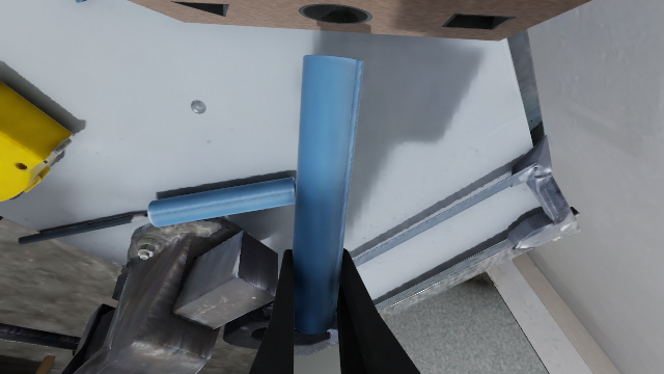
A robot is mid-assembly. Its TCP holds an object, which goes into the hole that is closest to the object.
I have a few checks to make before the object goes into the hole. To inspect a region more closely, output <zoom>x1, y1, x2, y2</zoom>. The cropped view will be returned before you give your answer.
<zoom>260, 0, 550, 290</zoom>
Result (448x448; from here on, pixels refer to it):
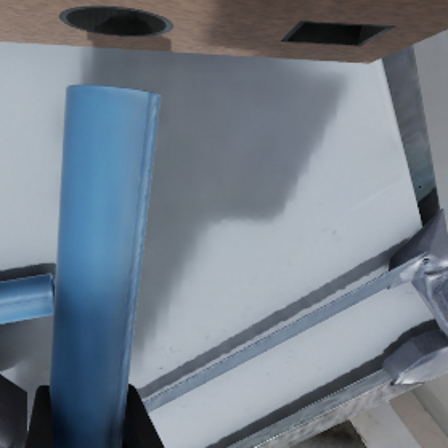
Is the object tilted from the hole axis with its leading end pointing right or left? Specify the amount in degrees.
right, 1°
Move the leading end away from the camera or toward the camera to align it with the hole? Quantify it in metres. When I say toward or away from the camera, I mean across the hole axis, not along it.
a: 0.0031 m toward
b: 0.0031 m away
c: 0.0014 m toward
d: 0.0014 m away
b
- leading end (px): (113, 91)
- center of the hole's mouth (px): (116, 22)
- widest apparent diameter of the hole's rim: 101 px
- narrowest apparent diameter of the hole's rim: 26 px
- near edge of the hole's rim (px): (117, 8)
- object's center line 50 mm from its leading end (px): (96, 299)
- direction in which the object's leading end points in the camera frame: [0.09, -0.95, -0.31]
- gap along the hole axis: 0.0144 m
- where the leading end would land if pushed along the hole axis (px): (118, 19)
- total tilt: 1°
